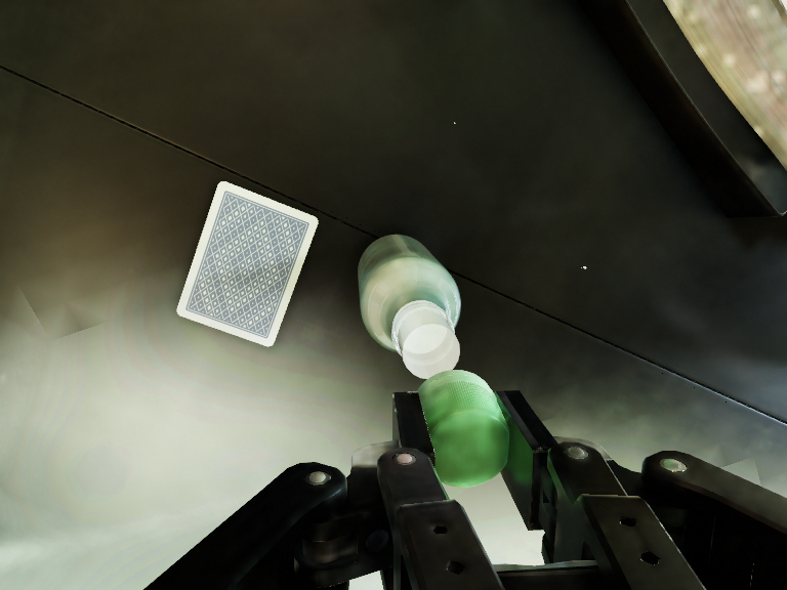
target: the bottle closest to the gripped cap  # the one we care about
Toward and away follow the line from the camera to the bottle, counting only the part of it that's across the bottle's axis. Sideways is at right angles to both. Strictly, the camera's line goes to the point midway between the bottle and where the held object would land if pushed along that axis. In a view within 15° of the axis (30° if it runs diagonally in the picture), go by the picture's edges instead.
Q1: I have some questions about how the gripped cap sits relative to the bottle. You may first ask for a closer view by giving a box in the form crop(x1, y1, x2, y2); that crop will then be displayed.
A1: crop(330, 270, 520, 460)
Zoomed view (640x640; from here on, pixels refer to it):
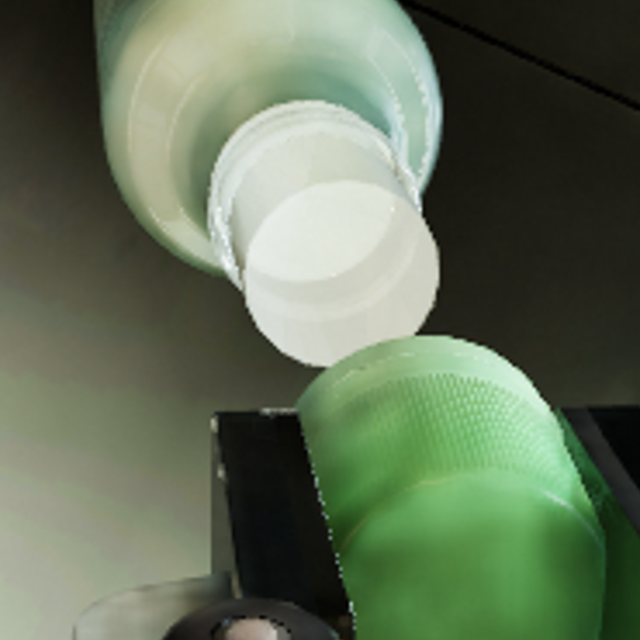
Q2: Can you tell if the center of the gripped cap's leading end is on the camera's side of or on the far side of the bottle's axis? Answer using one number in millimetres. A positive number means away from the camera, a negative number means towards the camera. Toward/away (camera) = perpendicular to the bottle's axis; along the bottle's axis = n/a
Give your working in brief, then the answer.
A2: Leading end at (414, 458), bottle at (341, 275)
Gap along the axis ≈ 33.3 mm
Pushed straight on, it lands at (359, 330)
Its miss has a component of 57.4 px away from the camera
Scale that way ≈ 8.87 px/mm
Offset = 57.4 / 8.87 = 6.5 mm
=> 6.5
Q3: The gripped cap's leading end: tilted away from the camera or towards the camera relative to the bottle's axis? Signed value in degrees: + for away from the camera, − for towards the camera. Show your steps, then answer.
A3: If it were straight, the gripped cap would be seen about 26° from end-on
It's seen about 33° from end-on
Its rear end leans 33 - 26 = 7° away from the camera, so its leading end points towards the camera
=> -7
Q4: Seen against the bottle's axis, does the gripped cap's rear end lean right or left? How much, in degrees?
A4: Left, 3°
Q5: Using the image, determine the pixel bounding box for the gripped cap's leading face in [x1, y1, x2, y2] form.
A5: [276, 334, 551, 577]
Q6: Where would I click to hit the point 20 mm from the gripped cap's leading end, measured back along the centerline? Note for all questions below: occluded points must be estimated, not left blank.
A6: (456, 590)
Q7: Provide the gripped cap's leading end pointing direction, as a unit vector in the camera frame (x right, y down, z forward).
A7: [-0.07, -0.34, 0.94]
